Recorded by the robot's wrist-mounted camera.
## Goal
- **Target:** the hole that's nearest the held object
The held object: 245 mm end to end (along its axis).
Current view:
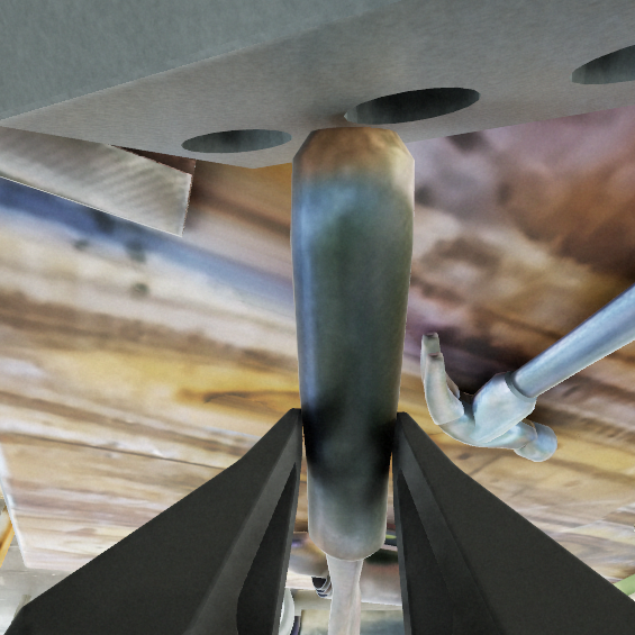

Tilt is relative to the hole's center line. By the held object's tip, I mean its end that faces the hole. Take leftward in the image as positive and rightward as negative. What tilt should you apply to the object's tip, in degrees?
6.0°
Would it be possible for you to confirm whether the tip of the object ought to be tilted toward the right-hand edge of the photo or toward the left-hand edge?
It ought to be tilted toward the left-hand edge.
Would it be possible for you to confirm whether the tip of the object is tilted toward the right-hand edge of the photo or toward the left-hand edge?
It is tilted toward the right-hand edge.
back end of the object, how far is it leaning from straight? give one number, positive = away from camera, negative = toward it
+2.5°
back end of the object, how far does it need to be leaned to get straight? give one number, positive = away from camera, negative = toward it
-2.5°
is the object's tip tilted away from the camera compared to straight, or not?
no
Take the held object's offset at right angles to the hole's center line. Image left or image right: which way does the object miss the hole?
Image left
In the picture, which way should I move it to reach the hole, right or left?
right
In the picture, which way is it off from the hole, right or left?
left
